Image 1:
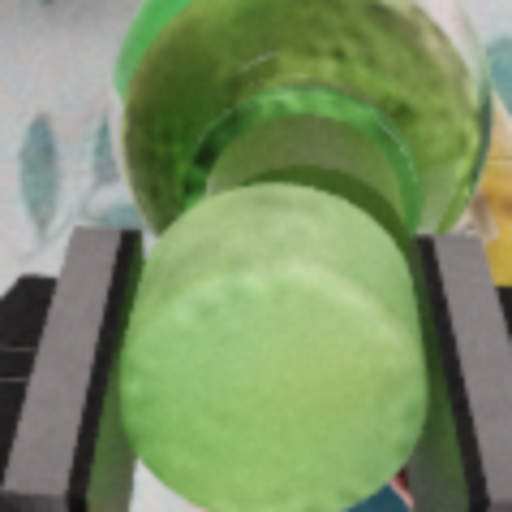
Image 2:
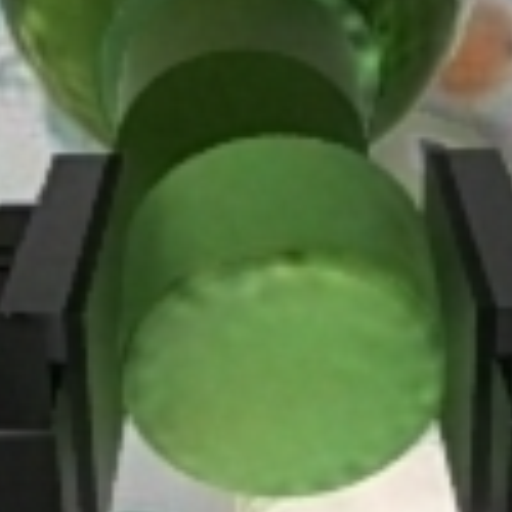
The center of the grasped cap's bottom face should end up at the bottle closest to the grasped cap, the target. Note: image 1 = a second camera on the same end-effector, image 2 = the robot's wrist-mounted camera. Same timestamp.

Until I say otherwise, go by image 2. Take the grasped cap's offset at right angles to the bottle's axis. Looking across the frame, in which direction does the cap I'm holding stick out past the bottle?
To the right.
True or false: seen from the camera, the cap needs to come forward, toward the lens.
True
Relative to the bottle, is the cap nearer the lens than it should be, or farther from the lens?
Farther
